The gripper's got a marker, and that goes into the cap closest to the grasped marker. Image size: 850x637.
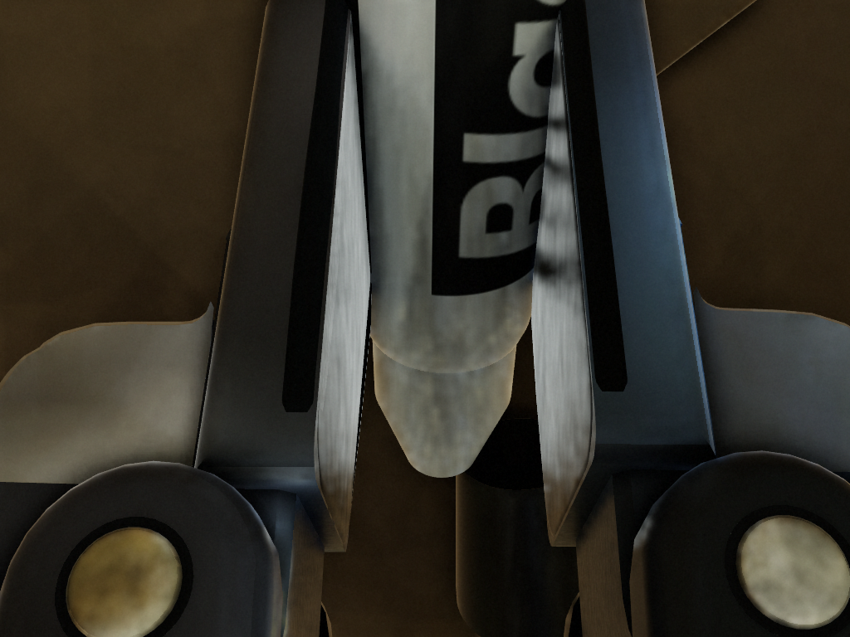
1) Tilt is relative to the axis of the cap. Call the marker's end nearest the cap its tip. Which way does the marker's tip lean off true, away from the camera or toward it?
Away
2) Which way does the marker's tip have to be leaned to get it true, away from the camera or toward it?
Toward
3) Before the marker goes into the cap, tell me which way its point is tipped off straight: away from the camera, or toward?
Away
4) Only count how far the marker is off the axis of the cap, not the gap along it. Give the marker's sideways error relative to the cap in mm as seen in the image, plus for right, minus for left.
-9.0 mm
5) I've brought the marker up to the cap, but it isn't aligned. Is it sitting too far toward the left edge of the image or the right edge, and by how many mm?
The left edge, 9.0 mm
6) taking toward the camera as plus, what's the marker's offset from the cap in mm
+4.4 mm
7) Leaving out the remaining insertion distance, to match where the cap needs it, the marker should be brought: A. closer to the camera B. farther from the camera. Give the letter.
B
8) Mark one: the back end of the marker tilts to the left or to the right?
right
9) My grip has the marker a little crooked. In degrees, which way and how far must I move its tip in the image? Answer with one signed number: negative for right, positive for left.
-6°
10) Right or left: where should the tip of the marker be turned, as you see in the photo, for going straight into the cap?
right
